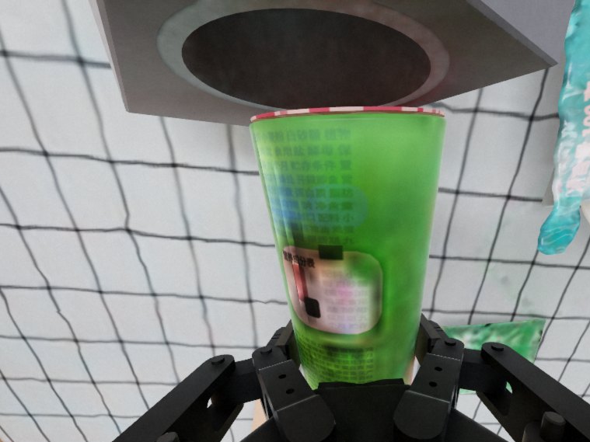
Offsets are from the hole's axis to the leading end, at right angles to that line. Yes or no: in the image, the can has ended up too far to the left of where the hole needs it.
No

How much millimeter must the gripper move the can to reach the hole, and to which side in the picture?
10.4 mm to the left

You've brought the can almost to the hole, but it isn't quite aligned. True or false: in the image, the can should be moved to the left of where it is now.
True

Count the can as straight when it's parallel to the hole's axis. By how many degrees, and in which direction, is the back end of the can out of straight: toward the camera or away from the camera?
7°, away from the camera

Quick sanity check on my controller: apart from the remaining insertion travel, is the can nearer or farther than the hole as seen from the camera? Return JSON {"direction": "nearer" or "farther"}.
{"direction": "farther"}

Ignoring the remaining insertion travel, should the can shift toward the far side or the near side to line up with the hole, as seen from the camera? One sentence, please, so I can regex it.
It should shift toward the near side.
